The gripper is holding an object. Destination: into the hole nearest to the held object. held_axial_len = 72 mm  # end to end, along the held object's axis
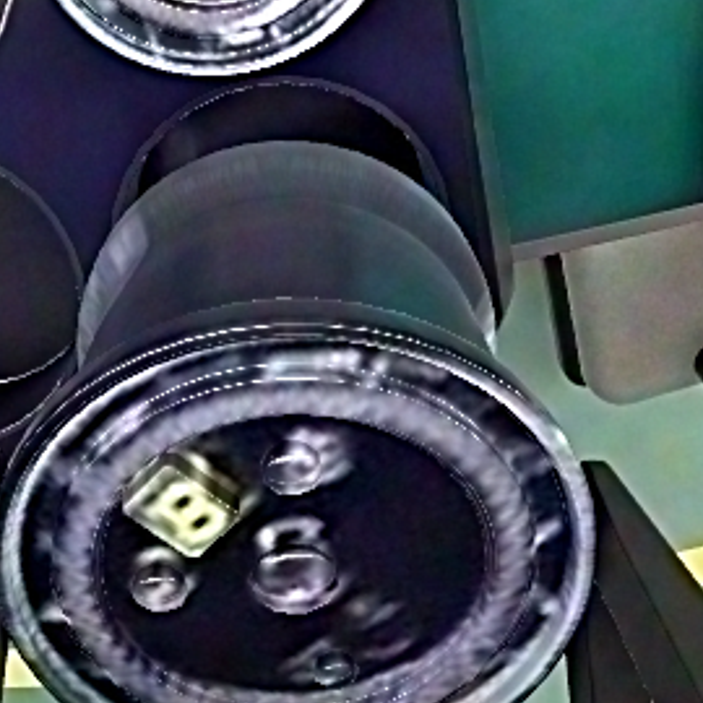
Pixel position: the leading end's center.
(286, 331)

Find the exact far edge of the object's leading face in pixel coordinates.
(291, 497)

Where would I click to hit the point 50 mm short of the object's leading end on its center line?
(291, 491)

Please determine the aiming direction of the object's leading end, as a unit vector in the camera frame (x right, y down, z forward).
[-0.03, -0.24, 0.97]

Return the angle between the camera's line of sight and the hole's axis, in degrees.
17°

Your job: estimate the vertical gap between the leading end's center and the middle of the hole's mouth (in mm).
54.6 mm

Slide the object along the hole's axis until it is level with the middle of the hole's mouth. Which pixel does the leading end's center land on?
(283, 241)

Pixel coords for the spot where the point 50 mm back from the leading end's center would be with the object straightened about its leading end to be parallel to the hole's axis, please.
(291, 470)

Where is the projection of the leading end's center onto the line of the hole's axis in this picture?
(283, 334)

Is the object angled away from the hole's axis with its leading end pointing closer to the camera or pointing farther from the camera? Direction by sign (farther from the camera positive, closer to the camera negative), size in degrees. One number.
-4

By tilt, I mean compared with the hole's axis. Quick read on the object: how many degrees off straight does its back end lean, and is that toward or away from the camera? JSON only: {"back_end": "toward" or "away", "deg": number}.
{"back_end": "away", "deg": 4}

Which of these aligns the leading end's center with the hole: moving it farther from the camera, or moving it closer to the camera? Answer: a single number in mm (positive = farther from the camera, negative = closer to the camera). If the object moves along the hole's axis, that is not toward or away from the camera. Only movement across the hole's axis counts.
0.4

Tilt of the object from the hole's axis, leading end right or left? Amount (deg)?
0°

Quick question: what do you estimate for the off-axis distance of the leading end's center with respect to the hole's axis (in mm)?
0.6 mm
